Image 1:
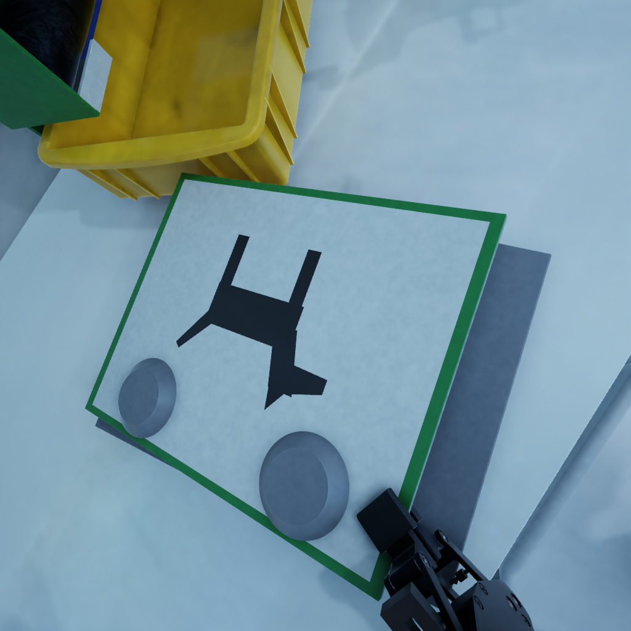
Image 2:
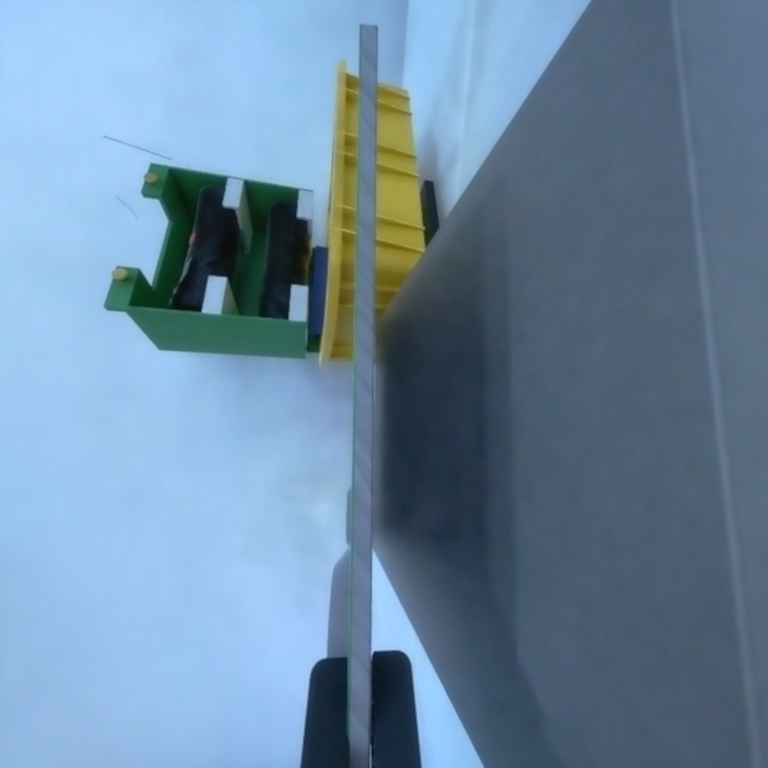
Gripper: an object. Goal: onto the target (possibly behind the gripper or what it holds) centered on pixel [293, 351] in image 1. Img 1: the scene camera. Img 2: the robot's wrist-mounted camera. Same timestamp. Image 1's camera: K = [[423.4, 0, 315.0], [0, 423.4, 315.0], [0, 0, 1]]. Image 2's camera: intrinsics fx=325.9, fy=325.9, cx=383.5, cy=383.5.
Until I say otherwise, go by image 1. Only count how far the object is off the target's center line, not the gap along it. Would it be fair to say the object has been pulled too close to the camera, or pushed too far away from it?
pushed

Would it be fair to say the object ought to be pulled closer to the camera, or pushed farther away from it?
pulled

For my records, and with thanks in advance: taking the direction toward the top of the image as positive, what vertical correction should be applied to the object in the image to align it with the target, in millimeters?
-2.7 mm

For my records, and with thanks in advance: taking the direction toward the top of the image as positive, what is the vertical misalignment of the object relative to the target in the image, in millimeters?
+2.7 mm

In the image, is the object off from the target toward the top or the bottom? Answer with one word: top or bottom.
top

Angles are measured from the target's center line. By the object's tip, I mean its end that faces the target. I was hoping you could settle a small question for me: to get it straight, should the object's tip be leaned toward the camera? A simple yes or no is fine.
No
